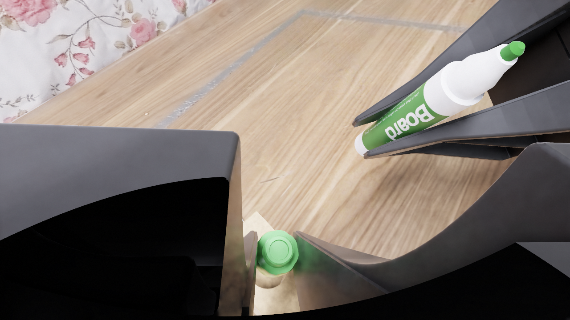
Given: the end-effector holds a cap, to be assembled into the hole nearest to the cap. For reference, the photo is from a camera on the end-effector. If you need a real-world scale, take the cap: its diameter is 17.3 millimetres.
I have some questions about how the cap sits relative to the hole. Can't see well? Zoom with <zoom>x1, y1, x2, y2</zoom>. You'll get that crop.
<zoom>220, 220, 320, 320</zoom>
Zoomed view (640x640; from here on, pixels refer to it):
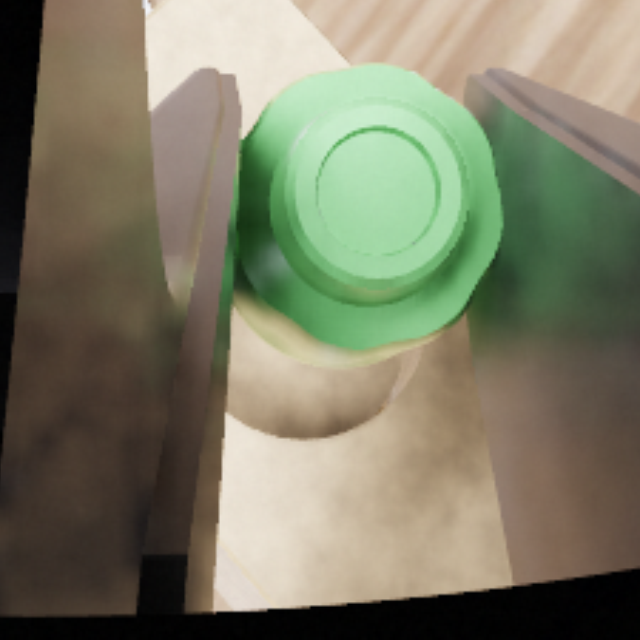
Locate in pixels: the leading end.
(340, 234)
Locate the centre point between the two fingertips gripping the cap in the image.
(333, 120)
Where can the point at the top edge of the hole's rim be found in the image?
(308, 173)
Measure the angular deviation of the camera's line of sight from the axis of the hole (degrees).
9.6
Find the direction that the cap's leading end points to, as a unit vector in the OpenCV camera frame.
[-0.11, 0.39, 0.92]
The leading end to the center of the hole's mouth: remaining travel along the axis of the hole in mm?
Hard to tell from nearly end-on: probably 19 to 37 mm. A side view would help.
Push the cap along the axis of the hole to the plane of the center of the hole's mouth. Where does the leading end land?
(302, 302)
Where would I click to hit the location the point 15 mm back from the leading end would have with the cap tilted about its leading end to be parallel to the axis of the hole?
(365, 190)
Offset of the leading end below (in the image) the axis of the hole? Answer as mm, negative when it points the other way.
0
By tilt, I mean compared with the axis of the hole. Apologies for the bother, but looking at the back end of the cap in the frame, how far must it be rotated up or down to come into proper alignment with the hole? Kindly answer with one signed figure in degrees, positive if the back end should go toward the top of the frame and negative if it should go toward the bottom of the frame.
+5.1°
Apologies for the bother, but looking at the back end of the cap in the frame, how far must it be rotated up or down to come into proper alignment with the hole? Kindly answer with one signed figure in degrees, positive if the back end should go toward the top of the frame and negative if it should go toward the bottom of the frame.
+5.1°
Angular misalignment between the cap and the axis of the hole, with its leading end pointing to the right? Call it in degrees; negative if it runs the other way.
1.3
